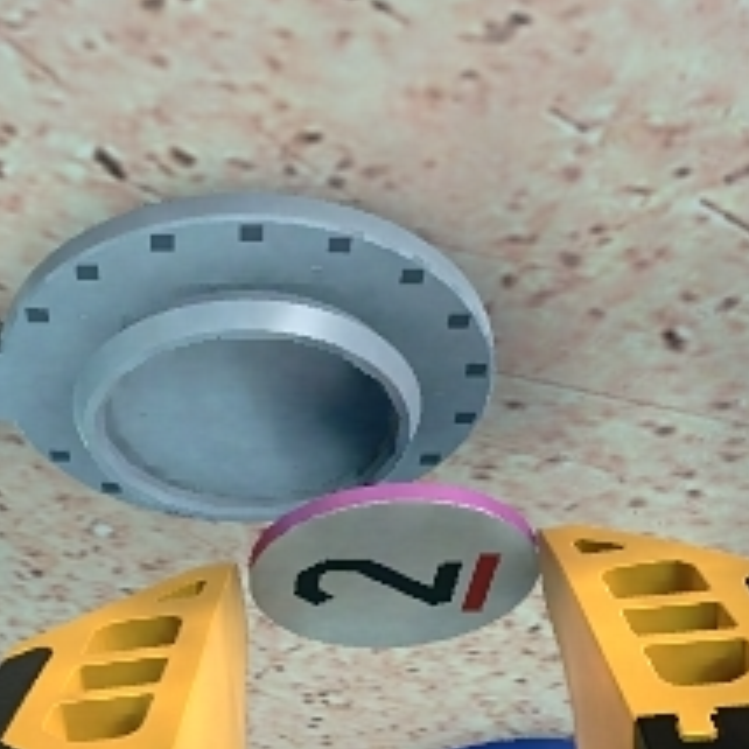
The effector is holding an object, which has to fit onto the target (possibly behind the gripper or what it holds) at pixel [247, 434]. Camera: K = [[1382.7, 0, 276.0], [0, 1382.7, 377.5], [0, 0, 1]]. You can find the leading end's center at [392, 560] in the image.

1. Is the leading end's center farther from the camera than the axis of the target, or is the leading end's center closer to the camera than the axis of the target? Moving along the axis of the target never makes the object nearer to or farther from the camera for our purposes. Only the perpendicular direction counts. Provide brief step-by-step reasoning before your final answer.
Leading end at [392, 560], target at [247, 434]
Gap along the axis ≈ 16.5 mm
Pushed straight on, it lands at [385, 463]
Its miss has a component of 33.2 px farther from the camera
Scale that way ≈ 3.98 px/mm
Offset = 33.2 / 3.98 = 8.3 mm
So: farther
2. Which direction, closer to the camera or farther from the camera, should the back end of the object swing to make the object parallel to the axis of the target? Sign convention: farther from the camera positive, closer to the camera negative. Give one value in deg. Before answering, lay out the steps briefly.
If it were straight, the object would be seen about 60° from end-on
It's seen about 60° from end-on
Its back end leans 60 - 60 = 0°
So: 0
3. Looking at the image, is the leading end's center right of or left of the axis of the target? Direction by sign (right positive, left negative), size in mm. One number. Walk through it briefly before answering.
Leading end at [392, 560], target at [247, 434]
Gap along the axis ≈ 16.5 mm
Pushed straight on, it lands at [385, 463]
Its miss has a component of 136.5 px right
Scale that way ≈ 6.92 px/mm
Offset = 136.5 / 6.92 = 19.7 mm
So: 19.7
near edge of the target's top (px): [236, 326]
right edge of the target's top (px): [415, 428]
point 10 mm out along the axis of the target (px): [247, 493]
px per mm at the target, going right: 7.0
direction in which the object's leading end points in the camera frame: [-0.03, -0.79, 0.62]
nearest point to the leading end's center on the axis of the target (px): [247, 533]
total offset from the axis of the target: 21.4 mm
